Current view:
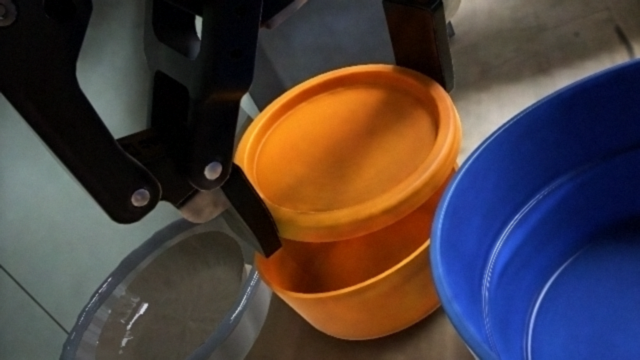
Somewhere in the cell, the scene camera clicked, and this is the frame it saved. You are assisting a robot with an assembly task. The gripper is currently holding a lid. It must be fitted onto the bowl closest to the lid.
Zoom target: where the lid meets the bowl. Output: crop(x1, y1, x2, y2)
crop(180, 0, 530, 350)
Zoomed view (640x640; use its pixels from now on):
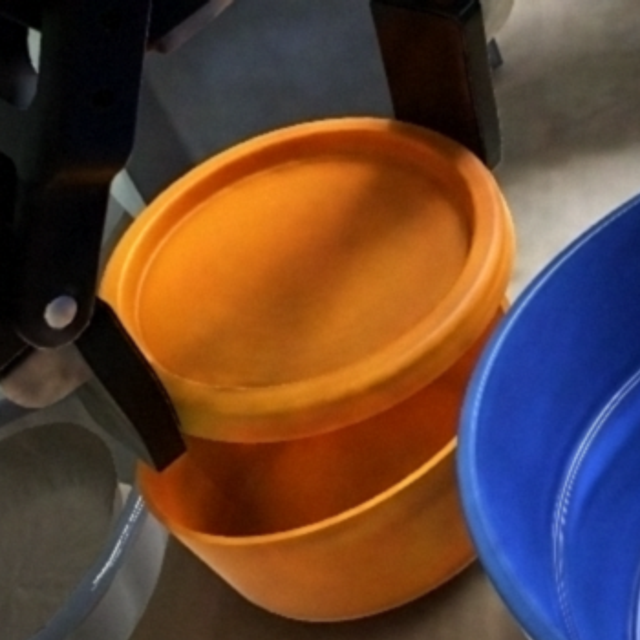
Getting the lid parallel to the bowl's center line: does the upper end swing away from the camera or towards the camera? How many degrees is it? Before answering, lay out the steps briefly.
If it were straight, the lid would be seen about 64° from end-on
It's seen about 49° from end-on
Its upper end leans 64 - 49 = 15° towards the camera, so its lower end points away from the camera
Answer: Away, 15°
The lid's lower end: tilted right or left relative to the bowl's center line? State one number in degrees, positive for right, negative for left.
-5
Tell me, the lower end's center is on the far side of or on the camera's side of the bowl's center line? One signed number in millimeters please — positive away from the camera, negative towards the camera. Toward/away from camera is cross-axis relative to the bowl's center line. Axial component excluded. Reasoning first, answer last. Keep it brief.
Lower end at [299, 271], bowl at [316, 384]
Gap along the axis ≈ 16.0 mm
Pushed straight on, it lands at [334, 337]
Its miss has a component of 33.0 px away from the camera
Scale that way ≈ 2.77 px/mm
Offset = 33.0 / 2.77 = 11.9 mm
Answer: +11.9
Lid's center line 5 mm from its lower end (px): [292, 252]
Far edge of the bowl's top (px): [274, 300]
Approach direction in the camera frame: [0.44, 0.77, 0.47]
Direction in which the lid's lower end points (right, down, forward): [0.29, 0.67, 0.68]
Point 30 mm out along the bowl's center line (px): [243, 253]
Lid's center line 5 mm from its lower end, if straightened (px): [288, 250]
